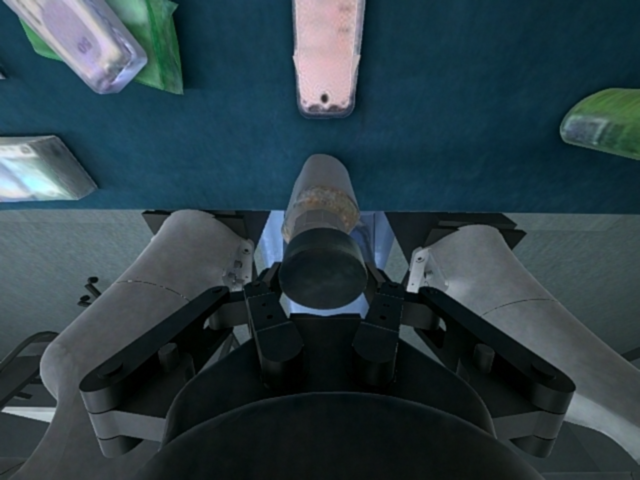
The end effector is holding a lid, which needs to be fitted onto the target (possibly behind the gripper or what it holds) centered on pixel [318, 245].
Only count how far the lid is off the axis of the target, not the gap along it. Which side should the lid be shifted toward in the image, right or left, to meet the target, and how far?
Left, 4.0 mm

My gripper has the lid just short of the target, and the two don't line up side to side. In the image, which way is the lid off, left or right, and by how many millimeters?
Right, 4.0 mm

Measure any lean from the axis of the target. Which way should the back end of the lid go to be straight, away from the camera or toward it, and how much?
Away from the camera, 4 degrees.

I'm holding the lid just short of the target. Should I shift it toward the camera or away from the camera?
I should shift it away from the camera.

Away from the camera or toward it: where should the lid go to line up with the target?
Away from it

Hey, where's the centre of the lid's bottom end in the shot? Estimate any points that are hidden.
(322, 260)

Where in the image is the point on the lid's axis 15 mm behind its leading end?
(323, 273)

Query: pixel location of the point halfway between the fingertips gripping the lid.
(322, 274)

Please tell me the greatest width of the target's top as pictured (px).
58

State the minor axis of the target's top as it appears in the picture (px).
44

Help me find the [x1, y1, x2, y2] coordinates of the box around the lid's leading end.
[284, 227, 361, 286]

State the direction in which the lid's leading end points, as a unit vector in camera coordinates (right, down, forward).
[0.01, -0.57, 0.82]

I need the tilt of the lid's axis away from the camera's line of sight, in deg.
40

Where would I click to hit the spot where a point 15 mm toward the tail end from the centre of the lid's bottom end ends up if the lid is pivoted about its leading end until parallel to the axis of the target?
(322, 274)

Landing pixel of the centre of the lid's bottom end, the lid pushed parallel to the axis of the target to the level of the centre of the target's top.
(322, 236)

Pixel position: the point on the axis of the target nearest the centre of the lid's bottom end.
(317, 269)
